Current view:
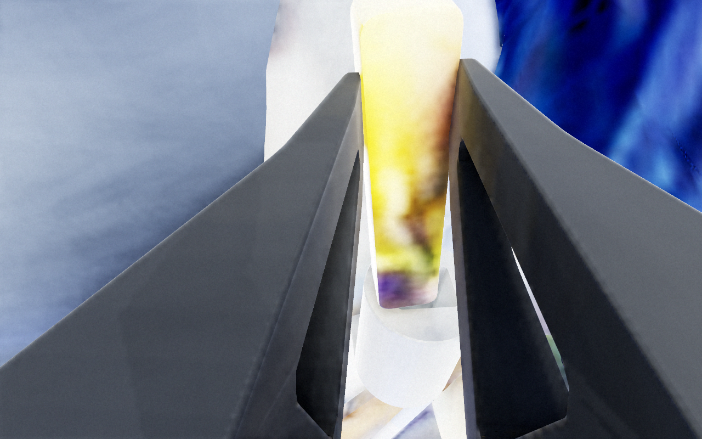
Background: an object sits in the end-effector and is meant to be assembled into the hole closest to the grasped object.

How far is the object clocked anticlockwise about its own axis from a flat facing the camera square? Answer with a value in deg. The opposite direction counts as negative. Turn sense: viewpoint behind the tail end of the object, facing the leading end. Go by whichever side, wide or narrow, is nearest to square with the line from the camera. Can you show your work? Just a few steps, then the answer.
Across its leading end, its midline runs from (378, 293) to (429, 285)
Square to the camera, that would run from (377, 288) to (429, 289)
So it's rolled about 11° anticlockwise
Answer: 11
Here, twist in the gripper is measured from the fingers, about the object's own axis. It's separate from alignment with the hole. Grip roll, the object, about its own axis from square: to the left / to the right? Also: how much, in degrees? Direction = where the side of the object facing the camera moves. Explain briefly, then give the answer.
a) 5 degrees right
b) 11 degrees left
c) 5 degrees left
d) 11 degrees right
Across its leading end, its midline runs from (378, 293) to (429, 285)
Square in the fingers, that would run from (377, 289) to (429, 289)
So it's rolled about 11° to the right
Answer: d
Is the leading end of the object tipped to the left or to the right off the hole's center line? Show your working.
Leading end at (403, 289)
50 mm back along its center line: (403, 161)
If it were straight, that would be at (434, 162)
The difference has a component of 29.9 px to the left
At about 4.39 px/mm, that's 29.9 / 4.39 = 6.8 mm
Its tail end leans asin(6.8 / 50) = 8° that way, so its leading end points to the right
Answer: right
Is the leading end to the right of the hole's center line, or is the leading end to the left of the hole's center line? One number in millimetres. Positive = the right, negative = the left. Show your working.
Leading end at (403, 289), hole at (423, 287)
Gap along the axis ≈ 4.2 mm
Pushed straight in, it lands at (401, 296)
Its miss has a component of 18.6 px to the left
Scale that way ≈ 3.14 px/mm
Offset = 18.6 / 3.14 = 5.9 mm
Answer: -5.9
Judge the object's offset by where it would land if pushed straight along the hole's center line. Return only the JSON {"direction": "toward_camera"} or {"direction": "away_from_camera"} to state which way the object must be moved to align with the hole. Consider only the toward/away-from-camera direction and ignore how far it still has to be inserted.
{"direction": "away_from_camera"}
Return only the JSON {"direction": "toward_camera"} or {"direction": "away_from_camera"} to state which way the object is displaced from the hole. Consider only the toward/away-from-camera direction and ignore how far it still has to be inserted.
{"direction": "toward_camera"}
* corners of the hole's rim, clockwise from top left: (390, 269), (446, 266), (459, 306), (398, 309)
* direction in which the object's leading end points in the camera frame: [0.09, 0.71, 0.70]
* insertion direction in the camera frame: [-0.05, 0.70, 0.72]
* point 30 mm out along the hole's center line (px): (442, 224)
